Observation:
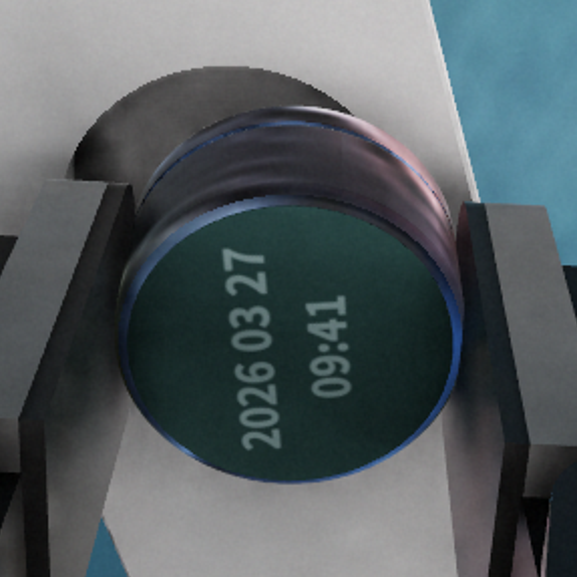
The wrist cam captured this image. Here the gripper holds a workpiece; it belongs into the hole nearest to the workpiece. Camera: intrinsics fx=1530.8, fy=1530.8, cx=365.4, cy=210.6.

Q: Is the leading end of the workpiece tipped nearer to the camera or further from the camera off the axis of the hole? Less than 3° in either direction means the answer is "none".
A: none

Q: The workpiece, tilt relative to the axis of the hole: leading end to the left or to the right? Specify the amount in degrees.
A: Right, 0.6°

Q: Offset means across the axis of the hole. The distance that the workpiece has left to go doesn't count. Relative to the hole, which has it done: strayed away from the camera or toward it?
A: away

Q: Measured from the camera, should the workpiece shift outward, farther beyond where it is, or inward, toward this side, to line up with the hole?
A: Inward
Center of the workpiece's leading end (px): (293, 253)
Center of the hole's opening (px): (230, 223)
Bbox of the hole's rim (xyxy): [59, 65, 399, 365]
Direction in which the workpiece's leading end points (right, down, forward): [-0.03, -0.47, 0.88]
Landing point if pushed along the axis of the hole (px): (292, 241)
